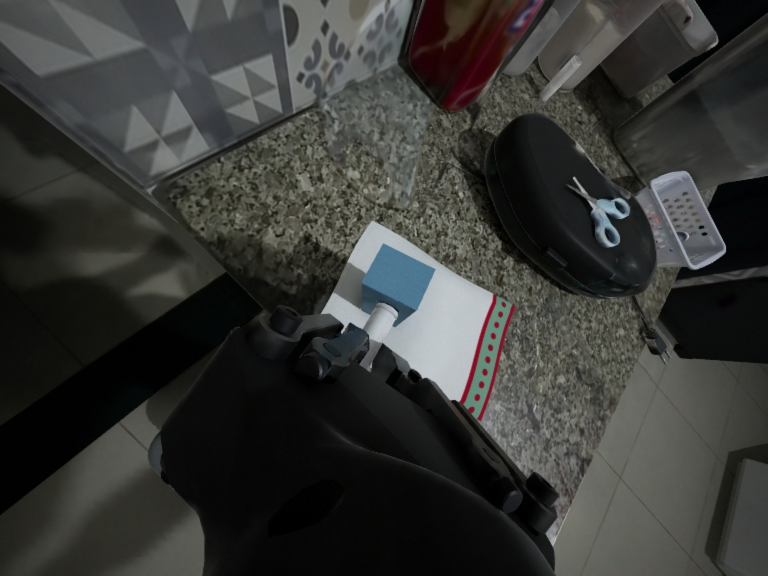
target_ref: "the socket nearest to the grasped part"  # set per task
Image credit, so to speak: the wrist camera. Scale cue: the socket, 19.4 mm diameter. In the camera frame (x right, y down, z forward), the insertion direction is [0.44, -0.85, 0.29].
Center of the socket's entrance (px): (387, 306)
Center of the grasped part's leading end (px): (387, 309)
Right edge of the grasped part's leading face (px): (398, 315)
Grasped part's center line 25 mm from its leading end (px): (371, 338)
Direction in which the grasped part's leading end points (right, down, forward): [0.46, -0.76, 0.45]
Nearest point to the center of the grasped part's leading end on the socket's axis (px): (385, 310)
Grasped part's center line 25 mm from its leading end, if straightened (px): (372, 340)
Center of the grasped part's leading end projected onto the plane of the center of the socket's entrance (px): (389, 306)

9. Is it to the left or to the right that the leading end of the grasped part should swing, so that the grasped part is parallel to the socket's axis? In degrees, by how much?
Left, 3°

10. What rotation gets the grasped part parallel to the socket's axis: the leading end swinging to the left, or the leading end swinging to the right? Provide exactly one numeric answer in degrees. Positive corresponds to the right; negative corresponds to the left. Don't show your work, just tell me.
-3

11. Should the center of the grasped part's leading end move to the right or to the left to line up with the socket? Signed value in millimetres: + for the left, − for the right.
+0.9

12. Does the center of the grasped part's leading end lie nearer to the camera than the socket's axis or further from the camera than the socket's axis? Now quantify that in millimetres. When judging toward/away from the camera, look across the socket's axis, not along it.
Hard to tell from this view: somewhere between 8.0 mm nearer and 7.0 mm further. A closer look or another angle would help.

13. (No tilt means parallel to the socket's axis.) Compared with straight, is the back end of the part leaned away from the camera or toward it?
Toward the camera

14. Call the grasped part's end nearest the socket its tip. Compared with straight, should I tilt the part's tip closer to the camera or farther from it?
Closer to the camera.
